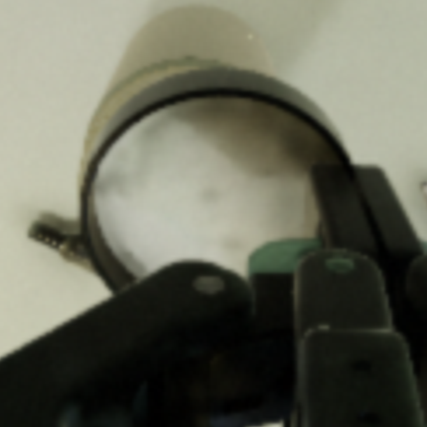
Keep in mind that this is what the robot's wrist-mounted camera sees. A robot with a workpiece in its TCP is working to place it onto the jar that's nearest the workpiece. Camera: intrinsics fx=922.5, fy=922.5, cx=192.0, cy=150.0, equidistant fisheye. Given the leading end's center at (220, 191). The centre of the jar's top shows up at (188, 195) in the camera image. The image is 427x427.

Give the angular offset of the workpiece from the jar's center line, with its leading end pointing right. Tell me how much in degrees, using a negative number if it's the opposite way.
-1
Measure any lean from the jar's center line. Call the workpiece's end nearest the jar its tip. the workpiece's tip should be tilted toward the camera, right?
no
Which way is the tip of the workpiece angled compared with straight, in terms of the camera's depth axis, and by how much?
Toward the camera, 5°
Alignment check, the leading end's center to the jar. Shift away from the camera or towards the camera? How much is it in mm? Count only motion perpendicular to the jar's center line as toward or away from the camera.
Away, 2 mm
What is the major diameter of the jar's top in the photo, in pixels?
223 px
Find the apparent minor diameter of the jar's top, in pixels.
207 px
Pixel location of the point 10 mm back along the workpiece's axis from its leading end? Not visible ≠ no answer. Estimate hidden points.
(221, 214)
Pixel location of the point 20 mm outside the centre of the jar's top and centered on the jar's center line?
(186, 234)
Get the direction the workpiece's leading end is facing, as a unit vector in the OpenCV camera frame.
[0.00, -0.38, 0.93]
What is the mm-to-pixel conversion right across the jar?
5.1
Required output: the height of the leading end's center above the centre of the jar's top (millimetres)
3 mm
